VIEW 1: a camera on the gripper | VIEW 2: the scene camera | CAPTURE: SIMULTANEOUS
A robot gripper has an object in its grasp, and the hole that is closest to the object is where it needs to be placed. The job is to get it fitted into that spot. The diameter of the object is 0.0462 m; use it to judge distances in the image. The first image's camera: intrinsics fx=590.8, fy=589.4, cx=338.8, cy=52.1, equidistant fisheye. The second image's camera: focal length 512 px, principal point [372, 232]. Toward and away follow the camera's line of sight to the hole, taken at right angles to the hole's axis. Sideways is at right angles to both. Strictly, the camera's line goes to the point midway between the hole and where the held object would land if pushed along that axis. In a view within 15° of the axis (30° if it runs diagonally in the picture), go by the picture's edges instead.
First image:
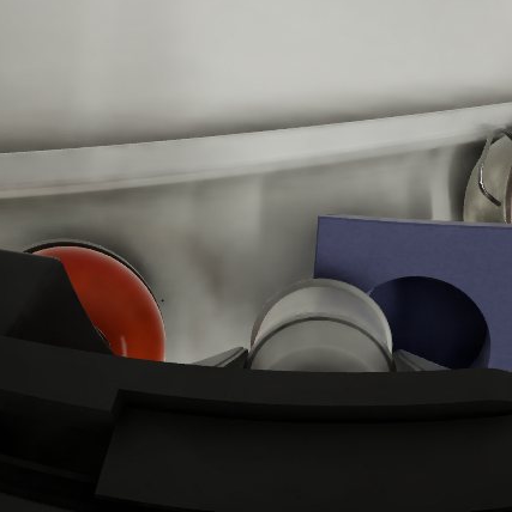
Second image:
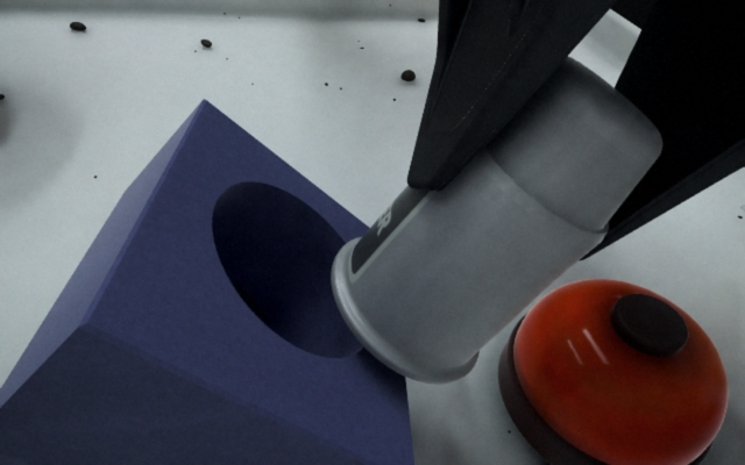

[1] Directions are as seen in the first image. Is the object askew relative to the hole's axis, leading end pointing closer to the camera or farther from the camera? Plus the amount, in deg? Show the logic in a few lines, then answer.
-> Leading end at [321, 345]
30 mm back along its center line: [320, 367]
If it were straight, that would be at [295, 367]
The difference has a component of 13.9 px closer to the camera
At about 3.21 px/mm, that's 13.9 / 3.21 = 4.3 mm
Its tail end leans asin(4.3 / 30) = 8° that way, so its leading end points farther from the camera
So: 8 degrees farther
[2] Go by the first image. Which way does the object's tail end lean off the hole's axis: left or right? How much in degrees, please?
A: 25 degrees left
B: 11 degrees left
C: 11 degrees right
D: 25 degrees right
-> C
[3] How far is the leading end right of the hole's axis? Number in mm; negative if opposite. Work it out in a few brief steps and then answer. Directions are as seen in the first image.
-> Leading end at [321, 345], hole at [414, 348]
Gap along the axis ≈ 6.7 mm
Pushed straight in, it lands at [326, 340]
Its miss has a component of 76.2 px left
Scale that way ≈ 2.94 px/mm
Offset = 76.2 / 2.94 = 25.9 mm
So: -25.9
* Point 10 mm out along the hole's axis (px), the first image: [412, 355]
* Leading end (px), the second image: [404, 307]
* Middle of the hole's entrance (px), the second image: [301, 263]
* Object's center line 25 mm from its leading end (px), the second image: [463, 247]
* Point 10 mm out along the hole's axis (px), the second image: [329, 240]
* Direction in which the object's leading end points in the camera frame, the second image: [-0.53, 0.66, 0.53]
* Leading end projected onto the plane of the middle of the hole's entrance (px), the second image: [386, 320]
